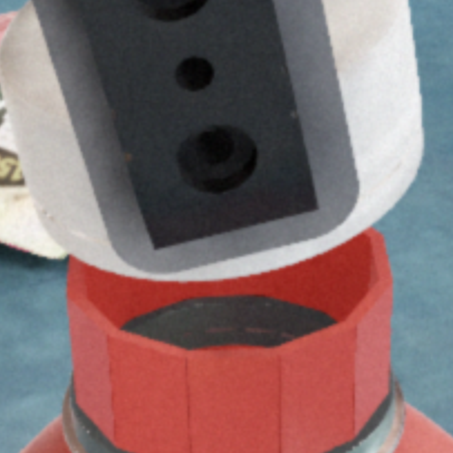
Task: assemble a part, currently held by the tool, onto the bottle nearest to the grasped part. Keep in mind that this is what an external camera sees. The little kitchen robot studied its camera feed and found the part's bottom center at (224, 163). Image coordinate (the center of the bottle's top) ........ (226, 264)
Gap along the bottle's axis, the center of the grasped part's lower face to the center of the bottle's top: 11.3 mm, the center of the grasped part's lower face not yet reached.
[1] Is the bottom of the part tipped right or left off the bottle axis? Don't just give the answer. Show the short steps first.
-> Bottom at (224, 163)
10 mm back along its center line: (209, 80)
If it were straight, that would be at (222, 75)
The difference has a component of 12.6 px left
At about 10.06 px/mm, that's 12.6 / 10.06 = 1.3 mm
Its top leans asin(1.3 / 10) = 7° that way, so its bottom points right
Answer: right
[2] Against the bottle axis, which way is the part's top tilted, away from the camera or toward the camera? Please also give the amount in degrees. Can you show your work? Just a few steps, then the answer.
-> If it were straight, the part would be seen about 61° from end-on
It's seen about 57° from end-on
Its top leans 61 - 57 = 4° toward the camera, so its bottom points away from the camera
Answer: 4 degrees toward
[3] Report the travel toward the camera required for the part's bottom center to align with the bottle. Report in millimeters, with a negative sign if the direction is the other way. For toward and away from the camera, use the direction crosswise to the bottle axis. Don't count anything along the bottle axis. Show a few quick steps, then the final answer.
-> Bottom at (224, 163), bottle at (226, 264)
Gap along the axis ≈ 11.3 mm
Pushed straight on, it lands at (227, 256)
Its miss has a component of 8.3 px away from the camera
Scale that way ≈ 5.03 px/mm
Offset = 8.3 / 5.03 = 1.7 mm
Answer: +1.7
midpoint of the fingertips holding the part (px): (199, 52)
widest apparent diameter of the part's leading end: 393 px
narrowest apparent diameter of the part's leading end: 212 px
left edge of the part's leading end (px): (34, 190)
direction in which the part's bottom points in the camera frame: [0.20, 0.78, 0.60]
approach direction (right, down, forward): [0.07, 0.83, 0.56]
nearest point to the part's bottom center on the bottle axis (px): (223, 171)
